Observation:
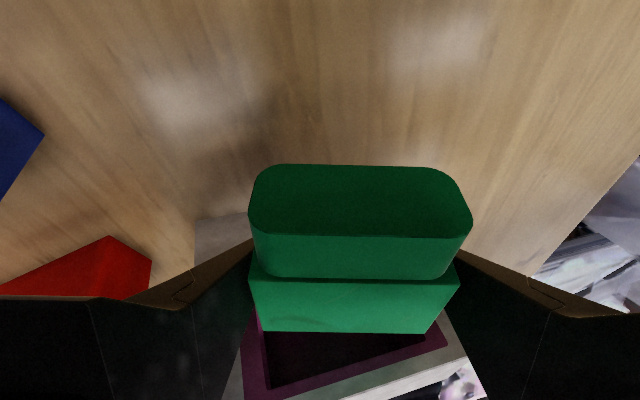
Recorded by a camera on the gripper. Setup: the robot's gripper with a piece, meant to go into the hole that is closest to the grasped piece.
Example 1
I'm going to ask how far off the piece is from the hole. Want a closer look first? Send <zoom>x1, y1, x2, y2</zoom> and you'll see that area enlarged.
<zoom>200, 60, 540, 400</zoom>
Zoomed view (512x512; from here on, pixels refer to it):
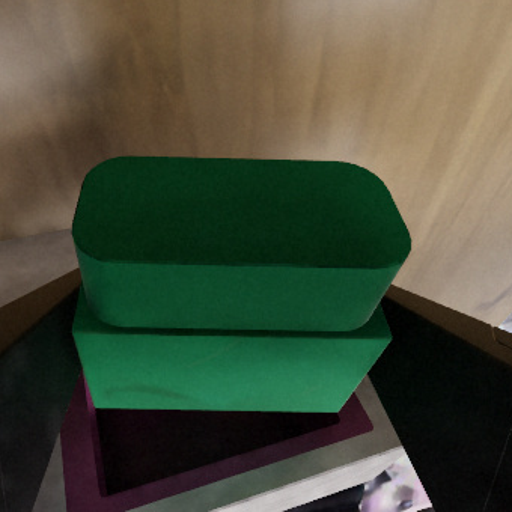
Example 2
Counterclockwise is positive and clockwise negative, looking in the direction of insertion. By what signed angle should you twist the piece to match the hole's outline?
+16°
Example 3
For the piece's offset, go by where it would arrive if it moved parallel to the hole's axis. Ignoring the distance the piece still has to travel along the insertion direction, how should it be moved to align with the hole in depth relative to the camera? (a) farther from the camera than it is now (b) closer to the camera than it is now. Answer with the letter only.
b
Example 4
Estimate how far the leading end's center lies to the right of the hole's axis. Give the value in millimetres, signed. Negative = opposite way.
0
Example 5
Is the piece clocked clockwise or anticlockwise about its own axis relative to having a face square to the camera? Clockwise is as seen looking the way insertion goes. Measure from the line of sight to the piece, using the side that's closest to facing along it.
anticlockwise
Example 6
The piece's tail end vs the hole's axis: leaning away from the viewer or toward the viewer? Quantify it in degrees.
0°
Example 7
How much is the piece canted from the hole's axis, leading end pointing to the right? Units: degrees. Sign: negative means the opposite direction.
0
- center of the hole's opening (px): (207, 393)
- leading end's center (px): (214, 353)
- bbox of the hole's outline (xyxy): [82, 315, 341, 498]
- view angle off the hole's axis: 23°
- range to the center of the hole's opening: 13.6 cm
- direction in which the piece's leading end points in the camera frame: [-0.02, 0.71, 0.71]
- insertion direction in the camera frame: [-0.03, 0.70, 0.71]
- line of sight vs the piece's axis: 27°
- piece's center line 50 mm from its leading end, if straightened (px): (234, 234)
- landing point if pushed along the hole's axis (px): (211, 369)
